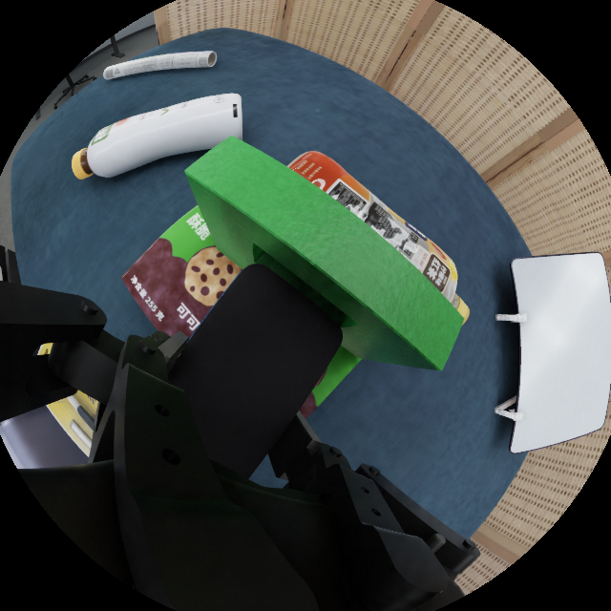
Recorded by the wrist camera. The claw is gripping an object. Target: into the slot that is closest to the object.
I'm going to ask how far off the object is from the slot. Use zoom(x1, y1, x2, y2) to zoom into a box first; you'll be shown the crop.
zoom(140, 170, 420, 450)
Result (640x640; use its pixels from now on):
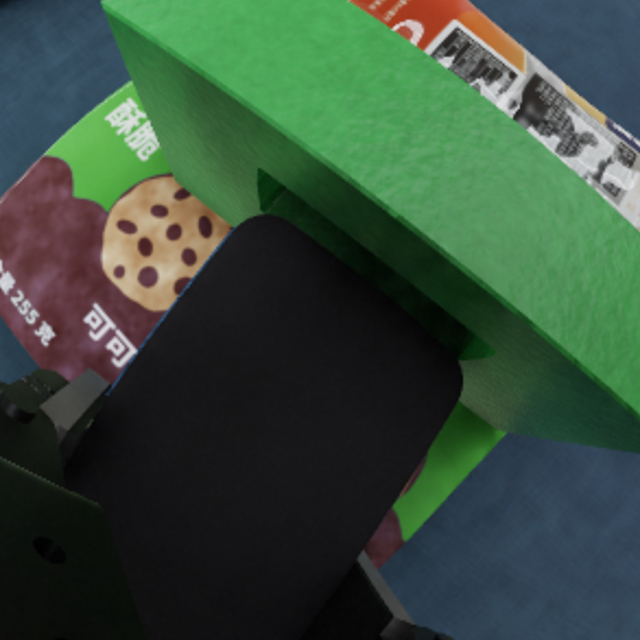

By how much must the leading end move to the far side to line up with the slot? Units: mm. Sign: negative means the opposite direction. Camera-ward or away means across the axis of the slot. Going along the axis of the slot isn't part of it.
-3.4

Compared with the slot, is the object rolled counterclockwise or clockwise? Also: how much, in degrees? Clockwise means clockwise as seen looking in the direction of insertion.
13 degrees clockwise

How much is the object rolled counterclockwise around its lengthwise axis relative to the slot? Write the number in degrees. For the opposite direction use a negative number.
-13

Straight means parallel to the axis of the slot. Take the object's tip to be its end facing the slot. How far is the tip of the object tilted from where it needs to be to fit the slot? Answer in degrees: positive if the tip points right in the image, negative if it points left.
-2°

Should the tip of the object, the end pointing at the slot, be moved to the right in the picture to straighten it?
Yes

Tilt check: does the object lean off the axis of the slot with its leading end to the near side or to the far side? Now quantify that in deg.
1 degree to the far side
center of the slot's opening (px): (367, 274)
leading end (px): (359, 288)
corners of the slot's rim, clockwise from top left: (255, 164), (502, 355), (455, 362), (258, 209)
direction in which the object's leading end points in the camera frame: [0.55, -0.80, 0.24]
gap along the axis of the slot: 2.4 mm
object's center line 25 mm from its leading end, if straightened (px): (281, 389)
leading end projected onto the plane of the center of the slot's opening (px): (366, 279)
